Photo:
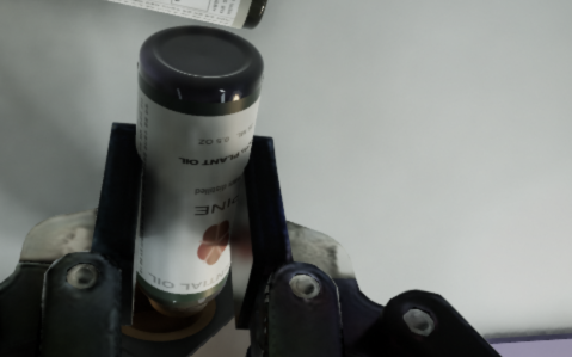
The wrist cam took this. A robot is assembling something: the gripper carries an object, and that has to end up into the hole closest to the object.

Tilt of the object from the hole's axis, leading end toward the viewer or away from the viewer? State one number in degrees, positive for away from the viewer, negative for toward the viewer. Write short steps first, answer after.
If it were straight, the object would be seen about 53° from end-on
It's seen about 39° from end-on
Its rear end leans 53 - 39 = 14° toward the viewer, so its leading end points away from the viewer
=> 14
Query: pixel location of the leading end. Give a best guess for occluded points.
x=178, y=292
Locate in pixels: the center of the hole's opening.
x=158, y=301
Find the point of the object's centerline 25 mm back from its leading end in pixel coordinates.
x=185, y=223
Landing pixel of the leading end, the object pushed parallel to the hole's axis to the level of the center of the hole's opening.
x=177, y=303
